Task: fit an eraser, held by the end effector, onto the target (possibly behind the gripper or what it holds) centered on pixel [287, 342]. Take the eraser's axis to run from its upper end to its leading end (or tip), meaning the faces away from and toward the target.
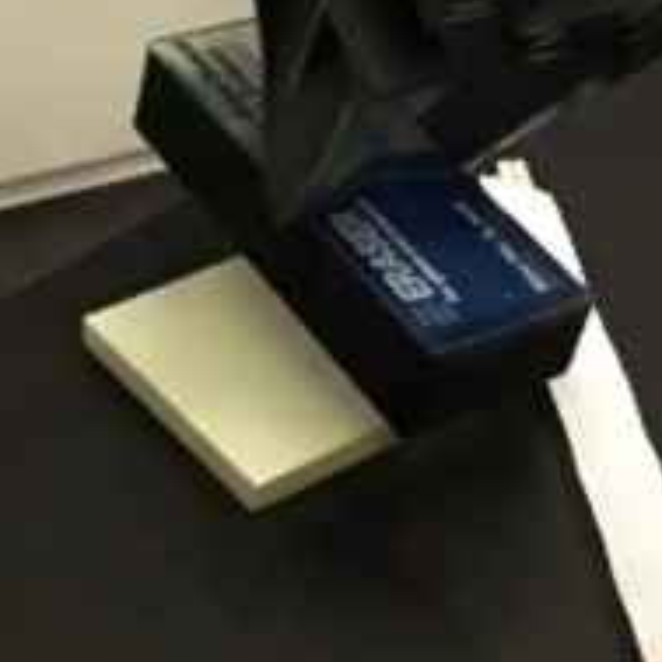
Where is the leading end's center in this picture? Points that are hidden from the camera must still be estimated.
(338, 244)
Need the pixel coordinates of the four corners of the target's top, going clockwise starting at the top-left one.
(81, 317), (314, 223), (507, 368), (255, 488)
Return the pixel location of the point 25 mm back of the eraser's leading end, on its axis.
(362, 168)
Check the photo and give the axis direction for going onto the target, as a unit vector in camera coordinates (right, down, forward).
[0.04, 0.70, 0.71]
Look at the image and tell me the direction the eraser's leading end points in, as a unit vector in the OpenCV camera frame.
[-0.11, 0.61, 0.78]
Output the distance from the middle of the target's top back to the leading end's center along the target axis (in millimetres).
14 mm
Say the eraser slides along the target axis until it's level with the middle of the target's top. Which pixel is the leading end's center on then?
(334, 287)
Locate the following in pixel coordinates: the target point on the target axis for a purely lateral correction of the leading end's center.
(290, 299)
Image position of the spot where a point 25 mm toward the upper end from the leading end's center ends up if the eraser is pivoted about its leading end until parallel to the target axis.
(346, 161)
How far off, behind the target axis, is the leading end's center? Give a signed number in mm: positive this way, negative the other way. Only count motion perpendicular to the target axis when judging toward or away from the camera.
+25
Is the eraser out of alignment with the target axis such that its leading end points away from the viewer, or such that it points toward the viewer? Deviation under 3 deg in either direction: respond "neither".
Away
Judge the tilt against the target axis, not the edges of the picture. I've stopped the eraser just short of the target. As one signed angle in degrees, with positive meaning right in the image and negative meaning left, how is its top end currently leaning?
10°
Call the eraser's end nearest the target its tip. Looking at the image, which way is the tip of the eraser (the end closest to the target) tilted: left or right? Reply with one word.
left
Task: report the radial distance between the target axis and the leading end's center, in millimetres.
27 mm
